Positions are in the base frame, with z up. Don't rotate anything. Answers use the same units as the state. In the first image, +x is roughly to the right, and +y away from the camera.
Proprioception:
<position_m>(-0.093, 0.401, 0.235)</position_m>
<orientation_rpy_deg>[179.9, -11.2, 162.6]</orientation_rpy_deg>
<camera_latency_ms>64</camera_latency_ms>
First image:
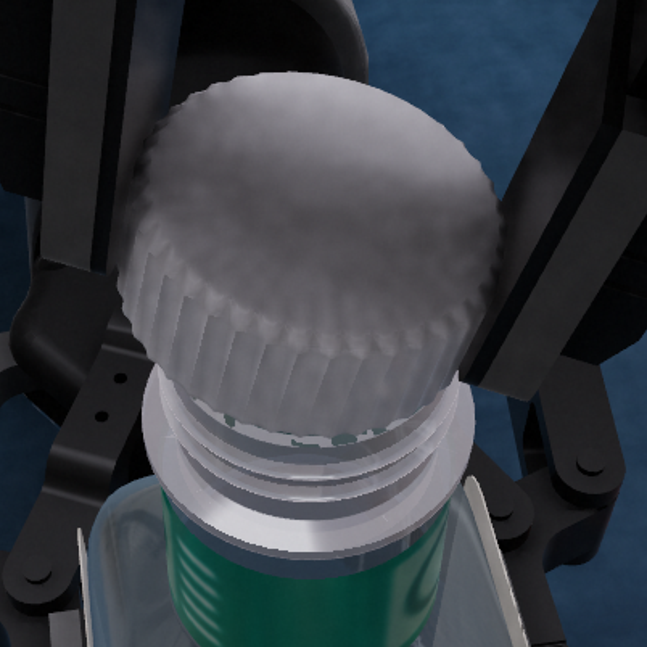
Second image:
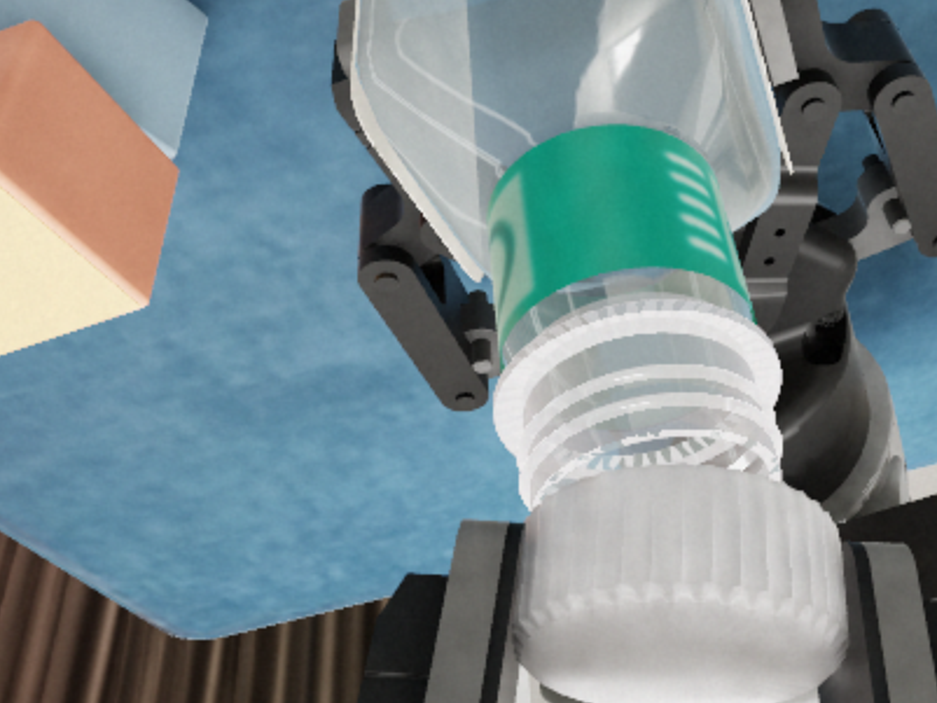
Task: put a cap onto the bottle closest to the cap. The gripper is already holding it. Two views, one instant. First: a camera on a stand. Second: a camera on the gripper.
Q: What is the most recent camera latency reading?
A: 64 ms

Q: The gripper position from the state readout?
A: (-0.093, 0.401, 0.235)
